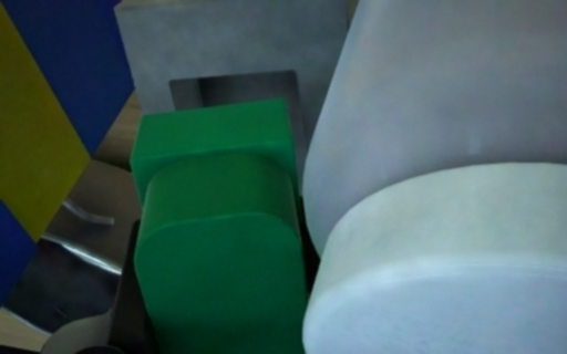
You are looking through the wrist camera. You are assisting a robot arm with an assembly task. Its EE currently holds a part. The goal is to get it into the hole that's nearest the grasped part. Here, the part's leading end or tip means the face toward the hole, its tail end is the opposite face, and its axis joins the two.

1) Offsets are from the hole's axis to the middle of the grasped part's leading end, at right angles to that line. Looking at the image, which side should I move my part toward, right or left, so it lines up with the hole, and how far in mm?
Right, 1.0 mm
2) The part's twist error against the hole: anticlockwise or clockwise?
The twist error is clockwise.
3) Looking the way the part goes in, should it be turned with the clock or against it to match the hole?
Against it
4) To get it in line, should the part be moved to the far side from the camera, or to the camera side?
To the far side from the camera, 3.6 mm.
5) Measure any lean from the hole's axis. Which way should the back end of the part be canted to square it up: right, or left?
It should be canted left.
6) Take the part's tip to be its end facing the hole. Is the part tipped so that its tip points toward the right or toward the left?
Its tip points toward the left.
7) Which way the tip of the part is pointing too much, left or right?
It points too much to the left.
